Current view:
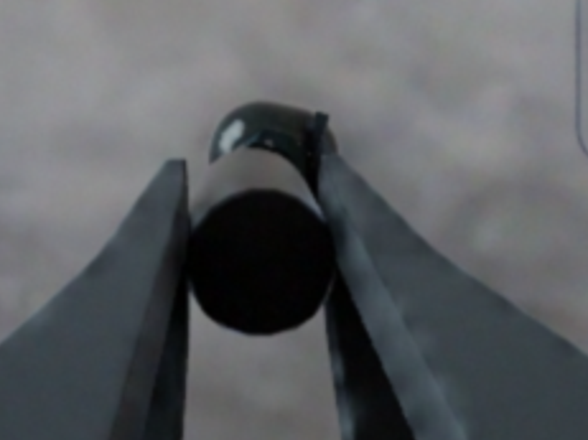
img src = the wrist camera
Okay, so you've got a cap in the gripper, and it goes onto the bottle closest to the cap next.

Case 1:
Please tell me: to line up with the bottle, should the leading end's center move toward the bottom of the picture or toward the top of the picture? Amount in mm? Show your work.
Leading end at (251, 205), bottle at (260, 186)
Gap along the axis ≈ 3.5 mm
Pushed straight on, it lands at (252, 202)
Its miss has a component of 16.5 px toward the bottom of the picture
Scale that way ≈ 5.53 px/mm
Offset = 16.5 / 5.53 = 3.0 mm
Final answer: Up, 3.0 mm
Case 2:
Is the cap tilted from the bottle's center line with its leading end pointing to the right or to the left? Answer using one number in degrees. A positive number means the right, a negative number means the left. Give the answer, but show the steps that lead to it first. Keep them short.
Leading end at (251, 205)
30 mm back along its center line: (257, 240)
If it were straight, that would be at (234, 238)
The difference has a component of 22.9 px to the right
At about 7.21 px/mm, that's 22.9 / 7.21 = 3.2 mm
Its back end leans asin(3.2 / 30) = 6° that way, so its leading end points to the left
Final answer: -6
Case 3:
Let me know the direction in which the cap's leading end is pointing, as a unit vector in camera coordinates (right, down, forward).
[-0.05, -0.01, 1.00]
